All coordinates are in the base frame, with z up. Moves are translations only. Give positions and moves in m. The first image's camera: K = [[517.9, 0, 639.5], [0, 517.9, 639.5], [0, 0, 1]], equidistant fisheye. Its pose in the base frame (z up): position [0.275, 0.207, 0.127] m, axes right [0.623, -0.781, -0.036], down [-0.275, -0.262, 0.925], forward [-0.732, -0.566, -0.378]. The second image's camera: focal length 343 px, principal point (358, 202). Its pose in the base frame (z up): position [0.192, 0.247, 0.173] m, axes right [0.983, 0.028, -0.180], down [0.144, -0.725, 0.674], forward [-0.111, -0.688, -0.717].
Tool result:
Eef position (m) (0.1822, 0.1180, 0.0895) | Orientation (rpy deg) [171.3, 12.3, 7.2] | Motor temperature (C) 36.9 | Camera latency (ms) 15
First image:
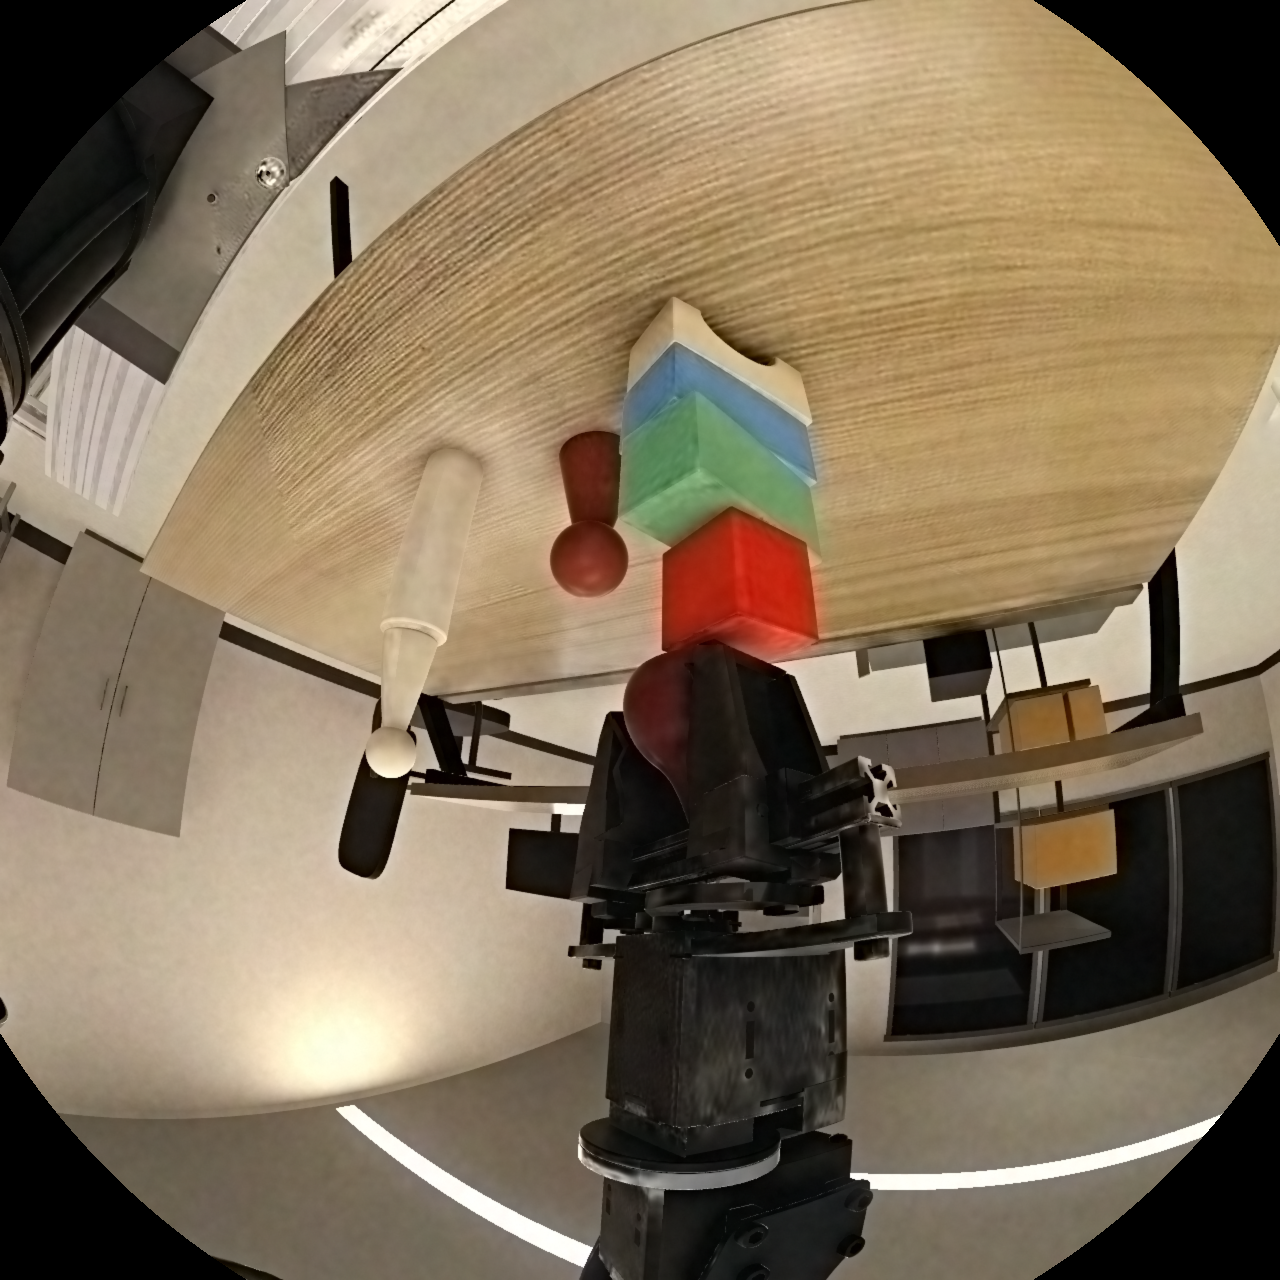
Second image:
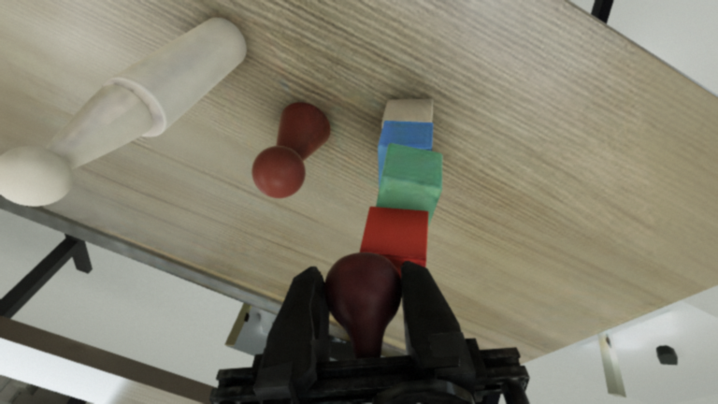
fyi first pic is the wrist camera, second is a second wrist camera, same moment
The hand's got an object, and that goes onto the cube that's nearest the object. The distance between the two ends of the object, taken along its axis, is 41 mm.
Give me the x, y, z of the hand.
(0.1822, 0.1180, 0.0895)
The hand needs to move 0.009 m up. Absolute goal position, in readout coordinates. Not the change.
(0.1822, 0.1180, 0.0985)
